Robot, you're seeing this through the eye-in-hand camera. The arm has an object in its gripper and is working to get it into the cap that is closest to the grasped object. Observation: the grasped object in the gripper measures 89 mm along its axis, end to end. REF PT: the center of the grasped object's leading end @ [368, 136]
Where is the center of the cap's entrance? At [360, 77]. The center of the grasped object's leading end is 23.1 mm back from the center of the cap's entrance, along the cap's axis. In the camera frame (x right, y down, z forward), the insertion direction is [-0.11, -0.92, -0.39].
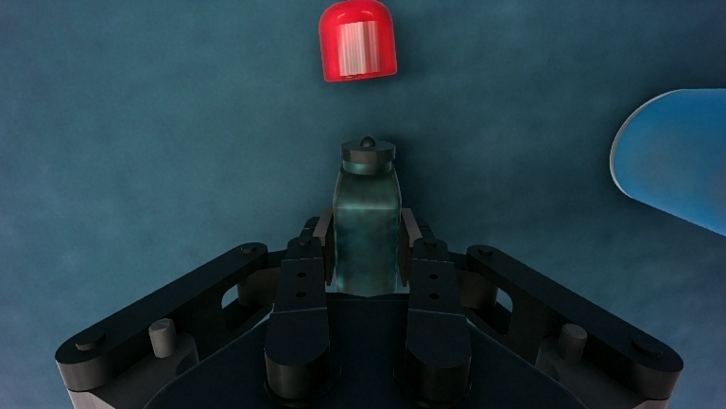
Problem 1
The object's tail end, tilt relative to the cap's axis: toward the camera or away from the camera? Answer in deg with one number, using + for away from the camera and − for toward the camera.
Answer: -0.7
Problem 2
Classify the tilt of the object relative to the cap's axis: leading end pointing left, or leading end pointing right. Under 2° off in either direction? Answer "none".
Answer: Right
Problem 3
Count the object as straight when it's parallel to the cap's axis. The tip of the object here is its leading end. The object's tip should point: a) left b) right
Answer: a
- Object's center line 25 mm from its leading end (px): [367, 191]
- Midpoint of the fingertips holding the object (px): [366, 231]
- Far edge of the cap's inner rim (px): [360, 76]
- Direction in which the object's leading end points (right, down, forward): [0.01, -0.93, -0.38]
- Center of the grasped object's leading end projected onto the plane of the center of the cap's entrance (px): [362, 77]
